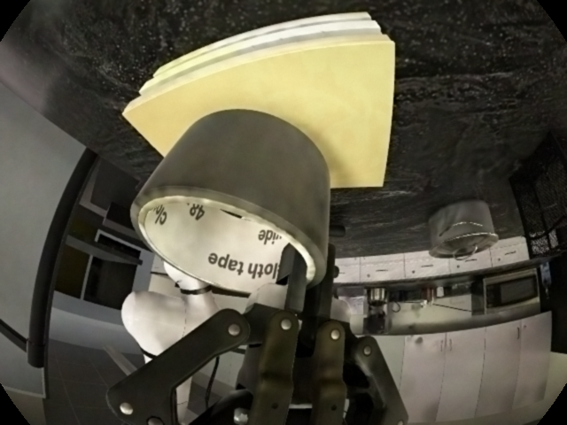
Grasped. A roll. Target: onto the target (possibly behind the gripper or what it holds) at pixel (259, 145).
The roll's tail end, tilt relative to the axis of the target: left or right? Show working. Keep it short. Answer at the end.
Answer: Leading end at (249, 181)
30 mm back along its center line: (233, 225)
If it were straight, that would be at (239, 232)
The difference has a component of 6.8 px left
At about 2.05 px/mm, that's 6.8 / 2.05 = 3.3 mm
Its tail end leans asin(3.3 / 30) = 6° that way, so its leading end points right
Final answer: Left
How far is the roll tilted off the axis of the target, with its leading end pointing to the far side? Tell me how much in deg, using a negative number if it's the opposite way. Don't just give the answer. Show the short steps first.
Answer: Leading end at (249, 181)
30 mm back along its center line: (233, 225)
If it were straight, that would be at (239, 232)
The difference has a component of 4.3 px to the near side
At about 0.67 px/mm, that's 4.3 / 0.67 = 6.4 mm
Its tail end leans asin(6.4 / 30) = 12° that way, so its leading end points to the far side
Final answer: 12
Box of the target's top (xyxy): [120, 42, 396, 196]
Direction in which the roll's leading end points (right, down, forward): [0.16, -0.77, 0.62]
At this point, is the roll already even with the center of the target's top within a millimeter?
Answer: No
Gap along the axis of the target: 26.8 mm
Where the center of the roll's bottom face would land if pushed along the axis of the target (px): (257, 145)
